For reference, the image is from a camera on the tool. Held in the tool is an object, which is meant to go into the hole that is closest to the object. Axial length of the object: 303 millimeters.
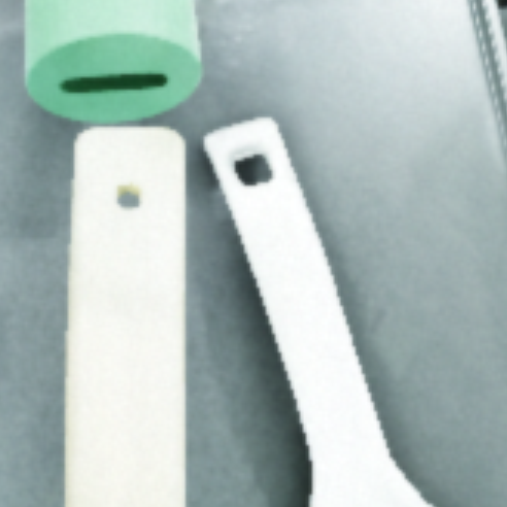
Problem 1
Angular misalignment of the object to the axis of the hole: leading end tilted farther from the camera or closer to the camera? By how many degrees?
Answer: closer, 1°

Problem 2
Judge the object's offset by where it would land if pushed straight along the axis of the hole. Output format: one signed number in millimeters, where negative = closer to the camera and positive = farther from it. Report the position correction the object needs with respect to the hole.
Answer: 6.3

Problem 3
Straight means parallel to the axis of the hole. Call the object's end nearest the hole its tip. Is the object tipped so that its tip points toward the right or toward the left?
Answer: Its tip points toward the right.

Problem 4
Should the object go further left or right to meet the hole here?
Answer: left
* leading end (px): (129, 132)
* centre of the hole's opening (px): (113, 83)
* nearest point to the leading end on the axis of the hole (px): (118, 143)
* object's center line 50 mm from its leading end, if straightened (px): (145, 339)
